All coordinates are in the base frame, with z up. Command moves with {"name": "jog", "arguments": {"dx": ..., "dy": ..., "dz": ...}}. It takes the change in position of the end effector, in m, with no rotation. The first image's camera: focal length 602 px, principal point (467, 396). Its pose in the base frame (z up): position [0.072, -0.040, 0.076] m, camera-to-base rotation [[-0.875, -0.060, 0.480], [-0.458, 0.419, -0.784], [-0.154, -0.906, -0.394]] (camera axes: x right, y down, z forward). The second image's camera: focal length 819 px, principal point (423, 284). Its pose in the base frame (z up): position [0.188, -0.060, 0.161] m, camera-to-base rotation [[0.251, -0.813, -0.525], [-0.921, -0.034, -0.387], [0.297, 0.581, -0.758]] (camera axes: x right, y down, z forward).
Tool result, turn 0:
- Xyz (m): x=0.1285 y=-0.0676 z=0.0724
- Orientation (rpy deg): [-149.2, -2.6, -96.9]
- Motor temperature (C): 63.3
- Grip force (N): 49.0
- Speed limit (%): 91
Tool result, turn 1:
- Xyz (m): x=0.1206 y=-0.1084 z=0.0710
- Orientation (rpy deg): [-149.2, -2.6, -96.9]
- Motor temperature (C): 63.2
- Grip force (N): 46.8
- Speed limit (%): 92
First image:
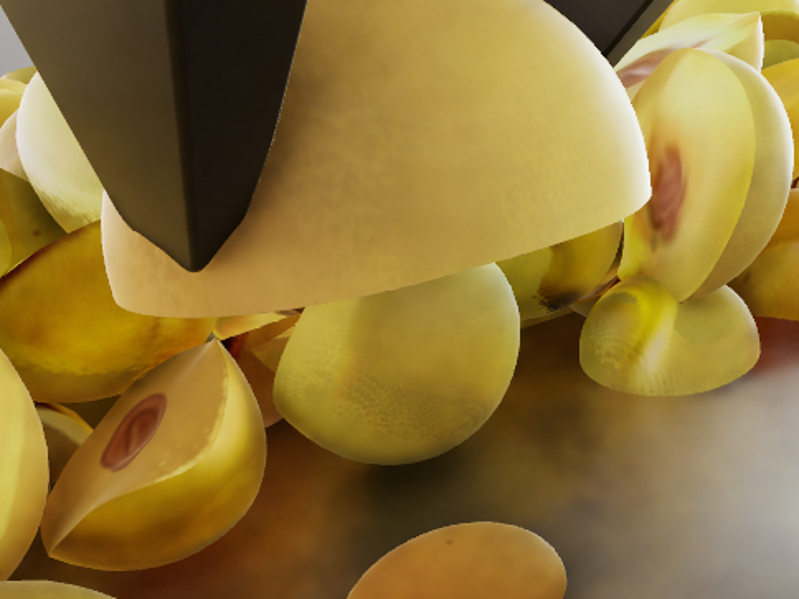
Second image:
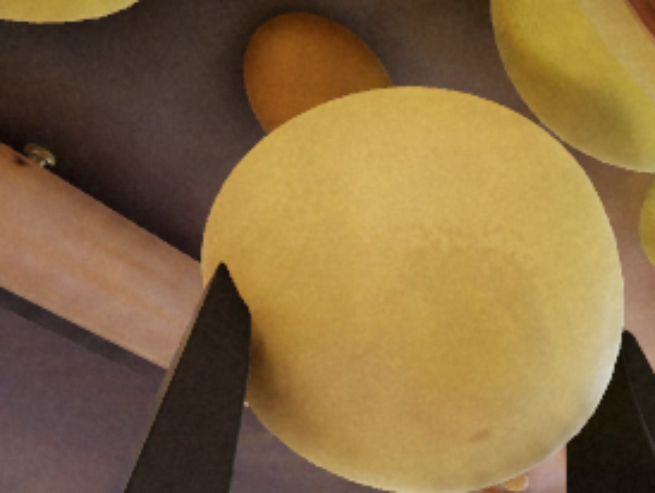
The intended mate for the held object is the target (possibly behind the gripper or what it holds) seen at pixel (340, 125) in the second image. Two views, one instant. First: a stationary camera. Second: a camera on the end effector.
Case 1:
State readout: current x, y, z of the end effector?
x=0.1206 y=-0.1084 z=0.0710

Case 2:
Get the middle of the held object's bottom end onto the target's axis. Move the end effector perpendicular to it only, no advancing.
{"name": "jog", "arguments": {"dx": 0.0020, "dy": 0.0012, "dz": 0.0000}}

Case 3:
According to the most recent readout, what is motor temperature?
63.2 C

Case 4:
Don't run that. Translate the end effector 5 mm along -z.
{"name": "jog", "arguments": {"dx": 0.0000, "dy": 0.0000, "dz": -0.0050}}
